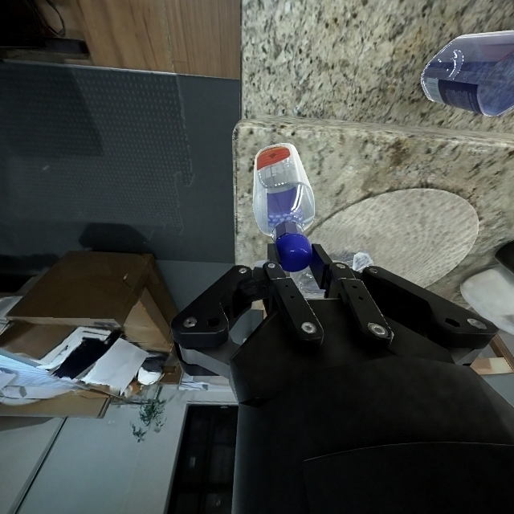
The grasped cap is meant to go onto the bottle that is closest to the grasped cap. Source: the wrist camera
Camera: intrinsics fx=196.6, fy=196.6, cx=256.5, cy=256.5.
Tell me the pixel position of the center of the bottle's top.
x=289, y=243
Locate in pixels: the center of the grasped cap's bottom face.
x=291, y=245
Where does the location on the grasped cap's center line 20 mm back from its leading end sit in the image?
x=294, y=262
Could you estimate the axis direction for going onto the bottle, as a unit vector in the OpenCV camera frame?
[0.01, -0.72, 0.70]
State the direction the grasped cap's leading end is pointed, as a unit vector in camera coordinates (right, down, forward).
[-0.01, -0.72, 0.70]
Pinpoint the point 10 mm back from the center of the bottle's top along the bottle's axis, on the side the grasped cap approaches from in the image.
x=290, y=251
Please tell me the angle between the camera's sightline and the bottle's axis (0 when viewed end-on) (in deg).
43°
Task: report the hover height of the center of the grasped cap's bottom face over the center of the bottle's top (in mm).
3 mm
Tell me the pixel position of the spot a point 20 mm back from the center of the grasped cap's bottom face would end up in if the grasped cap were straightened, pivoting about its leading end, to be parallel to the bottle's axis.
x=294, y=262
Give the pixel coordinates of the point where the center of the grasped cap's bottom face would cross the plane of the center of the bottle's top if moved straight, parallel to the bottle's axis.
x=291, y=243
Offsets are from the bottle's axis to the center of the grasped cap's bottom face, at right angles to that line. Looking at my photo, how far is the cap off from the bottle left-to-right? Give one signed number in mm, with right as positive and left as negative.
+2 mm
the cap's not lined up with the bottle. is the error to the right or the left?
to the right
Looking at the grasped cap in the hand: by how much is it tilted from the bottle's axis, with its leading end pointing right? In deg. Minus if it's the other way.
-1
